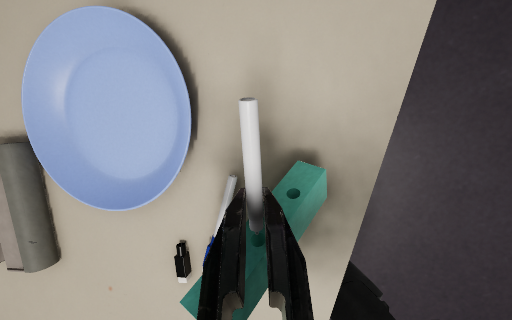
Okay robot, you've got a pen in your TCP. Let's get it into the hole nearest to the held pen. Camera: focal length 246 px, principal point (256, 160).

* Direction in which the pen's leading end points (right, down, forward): [0.05, 0.89, 0.45]
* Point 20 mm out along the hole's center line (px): (251, 220)
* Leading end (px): (257, 234)
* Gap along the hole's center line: 9 mm

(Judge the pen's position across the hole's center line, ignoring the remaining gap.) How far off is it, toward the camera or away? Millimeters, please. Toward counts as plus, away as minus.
+2 mm

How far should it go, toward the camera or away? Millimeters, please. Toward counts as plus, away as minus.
-2 mm

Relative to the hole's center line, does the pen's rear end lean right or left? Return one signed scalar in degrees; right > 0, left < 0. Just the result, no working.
12

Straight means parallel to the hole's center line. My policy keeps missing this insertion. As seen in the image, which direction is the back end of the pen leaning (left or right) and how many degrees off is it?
Right, 12 degrees

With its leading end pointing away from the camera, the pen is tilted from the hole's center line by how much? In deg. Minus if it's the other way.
-11

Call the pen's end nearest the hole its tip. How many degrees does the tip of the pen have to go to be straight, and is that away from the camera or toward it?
11°, away from the camera
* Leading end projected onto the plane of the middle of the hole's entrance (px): (260, 242)
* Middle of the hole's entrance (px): (258, 239)
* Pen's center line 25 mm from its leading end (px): (254, 199)
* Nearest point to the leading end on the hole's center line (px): (255, 231)
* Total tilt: 16°
